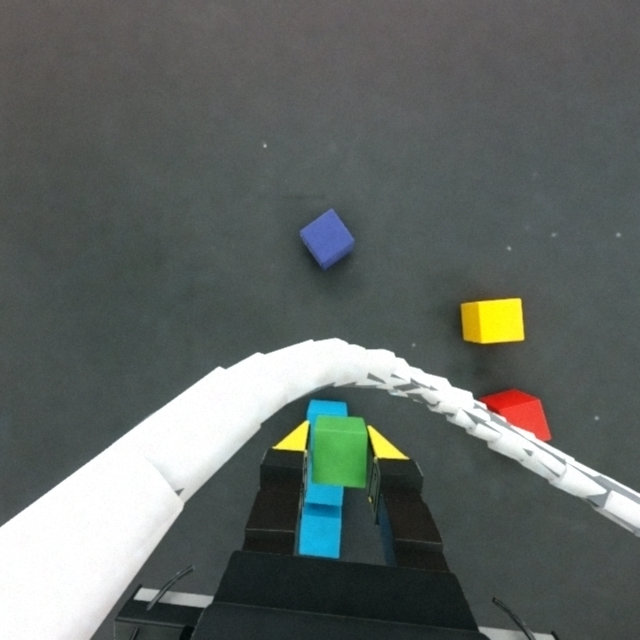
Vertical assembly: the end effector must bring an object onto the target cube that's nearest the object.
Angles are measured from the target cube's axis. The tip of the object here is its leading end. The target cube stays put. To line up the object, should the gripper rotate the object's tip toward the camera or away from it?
Rotate the tip 4° toward the camera.

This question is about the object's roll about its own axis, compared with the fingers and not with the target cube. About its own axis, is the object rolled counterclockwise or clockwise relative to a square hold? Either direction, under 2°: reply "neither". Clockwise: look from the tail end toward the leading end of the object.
neither

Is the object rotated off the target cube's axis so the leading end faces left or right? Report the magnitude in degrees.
0°

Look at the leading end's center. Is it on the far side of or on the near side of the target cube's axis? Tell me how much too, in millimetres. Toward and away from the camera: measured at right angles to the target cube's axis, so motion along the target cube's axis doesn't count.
6.8 mm to the near side

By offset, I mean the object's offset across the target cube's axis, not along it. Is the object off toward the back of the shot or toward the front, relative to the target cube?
Toward the front
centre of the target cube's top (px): (326, 432)
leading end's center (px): (338, 439)
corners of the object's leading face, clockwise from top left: (317, 414), (362, 417), (361, 464), (315, 461)
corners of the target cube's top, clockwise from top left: (307, 410), (347, 414), (345, 454), (304, 450)
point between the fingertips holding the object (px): (339, 438)
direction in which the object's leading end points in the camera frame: [0.06, 0.06, 1.00]
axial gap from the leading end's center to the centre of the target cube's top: 26.8 mm
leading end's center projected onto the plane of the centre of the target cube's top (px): (338, 424)
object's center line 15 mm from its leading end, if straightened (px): (339, 449)
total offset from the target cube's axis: 11.5 mm
